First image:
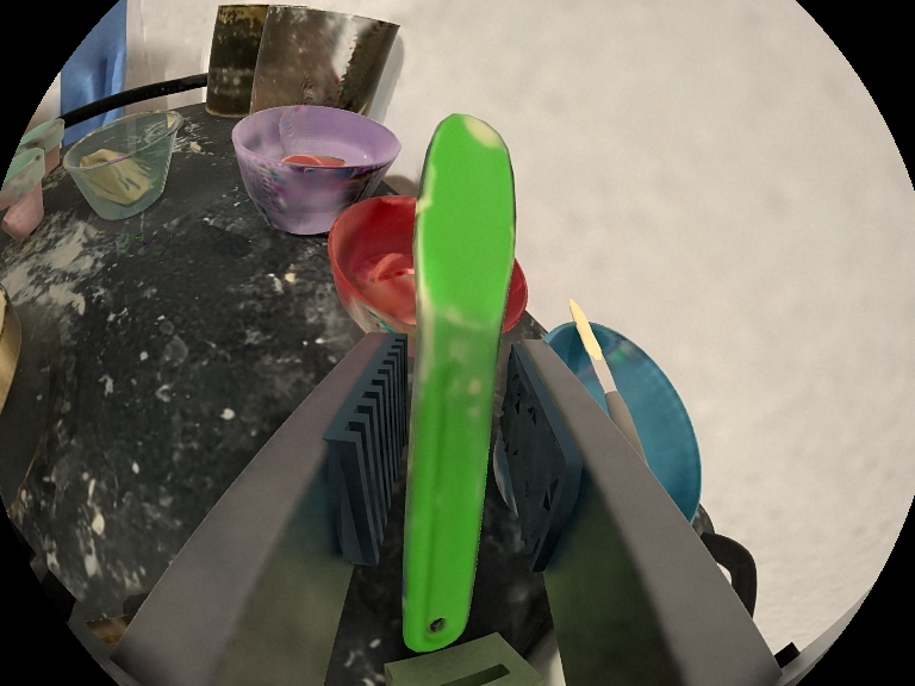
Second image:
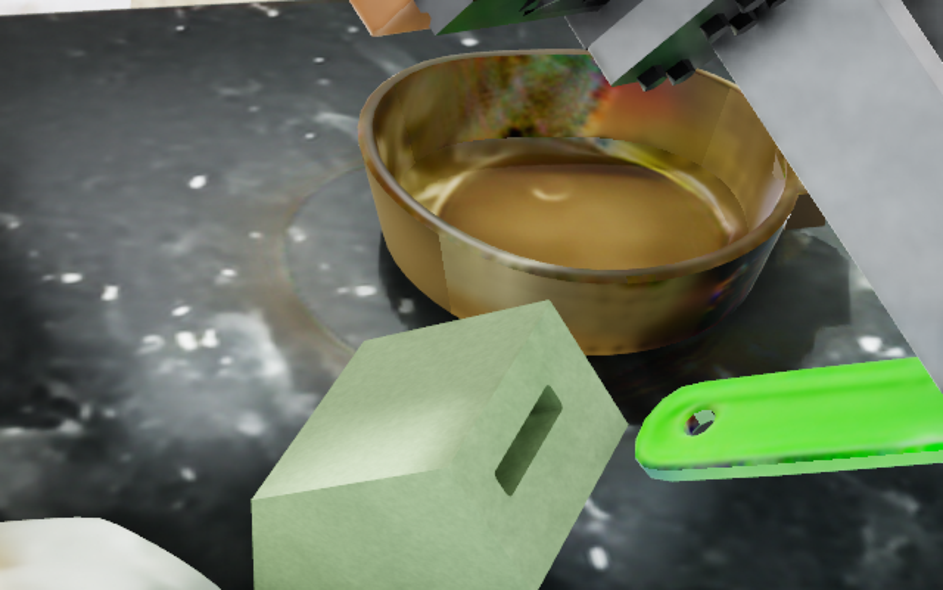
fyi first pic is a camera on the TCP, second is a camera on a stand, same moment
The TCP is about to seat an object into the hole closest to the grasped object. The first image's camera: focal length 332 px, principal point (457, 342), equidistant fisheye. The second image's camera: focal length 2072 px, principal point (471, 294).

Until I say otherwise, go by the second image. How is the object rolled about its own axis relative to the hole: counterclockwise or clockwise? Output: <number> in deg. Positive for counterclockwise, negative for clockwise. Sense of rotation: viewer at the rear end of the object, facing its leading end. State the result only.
5
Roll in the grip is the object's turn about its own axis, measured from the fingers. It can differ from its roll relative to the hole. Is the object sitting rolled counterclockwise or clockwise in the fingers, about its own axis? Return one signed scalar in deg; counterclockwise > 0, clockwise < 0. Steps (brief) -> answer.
Across its leading end, its midline runs from (638, 428) to (647, 442)
Square in the fingers, that would run from (640, 425) to (645, 445)
So it's rolled about 33° counterclockwise
Answer: 33
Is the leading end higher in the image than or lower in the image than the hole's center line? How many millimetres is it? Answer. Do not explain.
lower, 2.4 mm
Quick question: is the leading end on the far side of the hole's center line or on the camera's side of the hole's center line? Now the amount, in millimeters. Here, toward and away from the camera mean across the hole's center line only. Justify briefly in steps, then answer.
The second image: leading end at (642, 435), hole at (529, 439)
The first image: leading end at (435, 646), hole at (475, 680)
Let g be the gap along the axis, d the offset away from the second image's camera, and s the offset downward in the second image
s ≈ 2.4 mm
In the second image it looks 18.2 mm out along the axis: 0.79 g + 0.61 d = 18.2
In the first image it looks -13.5 mm across the axis (right is positive): -1.0 d - 0.06 s = -13.5
Solving: g = 12.7 mm, d = 13.4 mm
Answer: far side, 13.4 mm
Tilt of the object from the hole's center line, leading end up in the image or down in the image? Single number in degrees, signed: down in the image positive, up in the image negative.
-3
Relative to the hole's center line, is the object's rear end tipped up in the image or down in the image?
down
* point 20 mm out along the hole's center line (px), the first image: (483, 644)
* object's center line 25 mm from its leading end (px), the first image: (440, 586)
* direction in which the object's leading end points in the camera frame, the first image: [-0.08, 0.99, -0.09]
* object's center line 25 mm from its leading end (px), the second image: (777, 423)
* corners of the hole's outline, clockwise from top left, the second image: (548, 382), (564, 406), (509, 499), (492, 474)
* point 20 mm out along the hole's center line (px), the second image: (630, 422)
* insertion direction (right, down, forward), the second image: [-0.76, 0.18, 0.62]
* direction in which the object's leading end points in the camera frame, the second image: [-0.78, 0.12, 0.62]
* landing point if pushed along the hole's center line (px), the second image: (580, 445)
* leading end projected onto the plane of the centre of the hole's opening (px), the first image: (433, 668)
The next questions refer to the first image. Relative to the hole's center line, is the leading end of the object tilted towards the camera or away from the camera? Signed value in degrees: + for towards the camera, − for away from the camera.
3
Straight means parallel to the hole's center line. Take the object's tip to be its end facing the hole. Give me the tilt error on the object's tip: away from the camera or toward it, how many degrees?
Toward the camera, 3°
